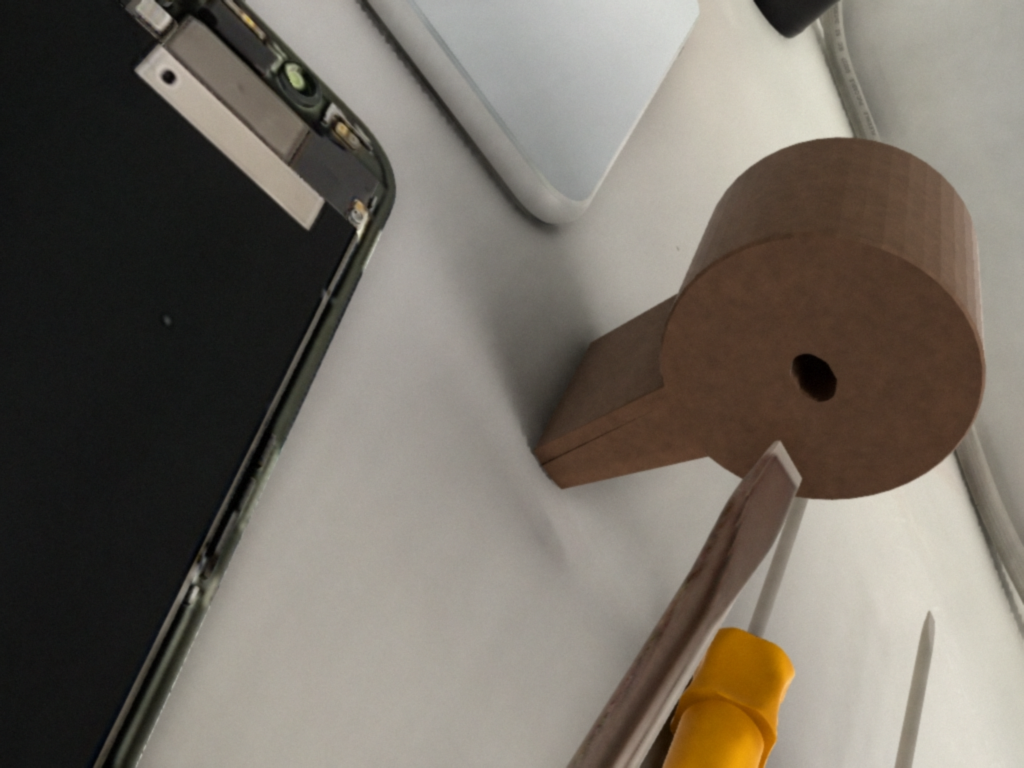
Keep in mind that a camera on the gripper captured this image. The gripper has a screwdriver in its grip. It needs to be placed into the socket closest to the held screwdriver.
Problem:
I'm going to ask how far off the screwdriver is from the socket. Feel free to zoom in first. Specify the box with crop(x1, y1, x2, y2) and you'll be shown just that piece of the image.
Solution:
crop(444, 80, 1024, 660)
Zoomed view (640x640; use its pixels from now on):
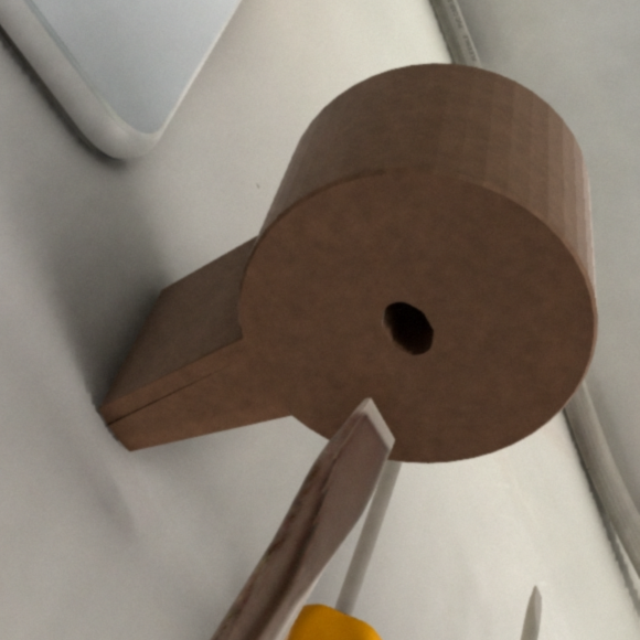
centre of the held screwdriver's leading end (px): (380, 419)
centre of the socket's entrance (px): (407, 328)
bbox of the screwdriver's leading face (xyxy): [362, 396, 397, 441]
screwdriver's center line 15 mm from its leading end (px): (321, 516)
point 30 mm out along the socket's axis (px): (379, 479)
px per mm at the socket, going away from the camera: 6.7
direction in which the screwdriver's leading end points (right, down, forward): [0.54, -0.58, 0.61]
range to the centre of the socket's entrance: 15.0 cm
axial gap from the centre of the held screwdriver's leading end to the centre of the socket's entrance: 27.4 mm
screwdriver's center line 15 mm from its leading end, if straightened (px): (361, 513)
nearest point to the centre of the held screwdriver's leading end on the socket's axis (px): (382, 463)
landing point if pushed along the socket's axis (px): (406, 288)
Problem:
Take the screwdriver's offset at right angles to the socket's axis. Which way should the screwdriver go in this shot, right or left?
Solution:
It should go right.
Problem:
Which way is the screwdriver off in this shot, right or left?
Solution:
It's off to the left.
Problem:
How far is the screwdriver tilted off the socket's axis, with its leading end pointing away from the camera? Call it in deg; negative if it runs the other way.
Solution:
-8
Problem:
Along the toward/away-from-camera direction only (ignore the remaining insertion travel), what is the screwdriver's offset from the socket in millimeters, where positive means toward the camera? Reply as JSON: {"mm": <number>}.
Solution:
{"mm": 5.8}
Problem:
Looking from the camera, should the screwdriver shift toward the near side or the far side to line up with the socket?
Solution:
Far side
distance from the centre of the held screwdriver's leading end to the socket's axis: 5.9 mm
